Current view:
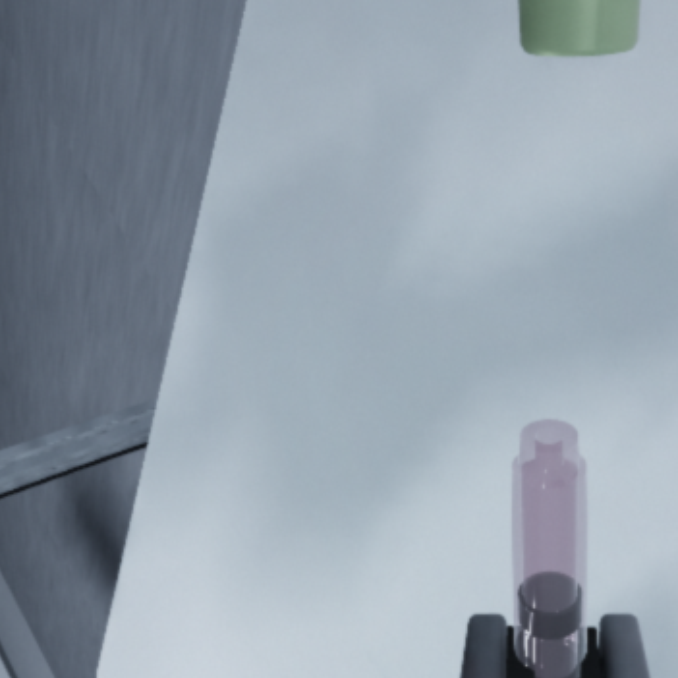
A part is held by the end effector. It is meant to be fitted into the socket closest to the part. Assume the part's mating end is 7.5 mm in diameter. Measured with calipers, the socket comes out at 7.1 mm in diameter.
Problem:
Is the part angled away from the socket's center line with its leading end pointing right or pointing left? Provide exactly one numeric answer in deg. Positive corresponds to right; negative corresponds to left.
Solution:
0
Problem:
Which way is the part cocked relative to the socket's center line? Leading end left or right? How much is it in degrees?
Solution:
0 deg
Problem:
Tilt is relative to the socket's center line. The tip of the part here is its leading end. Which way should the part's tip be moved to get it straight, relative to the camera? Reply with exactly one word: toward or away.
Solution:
away
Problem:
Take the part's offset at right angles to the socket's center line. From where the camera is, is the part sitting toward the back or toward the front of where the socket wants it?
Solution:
back
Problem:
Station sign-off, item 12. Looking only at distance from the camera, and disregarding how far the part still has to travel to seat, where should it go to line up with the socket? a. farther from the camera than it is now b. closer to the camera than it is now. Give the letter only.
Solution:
b
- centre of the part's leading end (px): (549, 435)
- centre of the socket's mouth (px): (579, 49)
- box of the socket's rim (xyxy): [529, 42, 629, 56]
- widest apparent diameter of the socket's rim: 100 px
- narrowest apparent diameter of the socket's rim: 13 px
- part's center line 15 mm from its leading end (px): (549, 558)
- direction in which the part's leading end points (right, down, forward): [-0.05, -0.84, -0.53]
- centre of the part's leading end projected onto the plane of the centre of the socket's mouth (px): (543, 39)
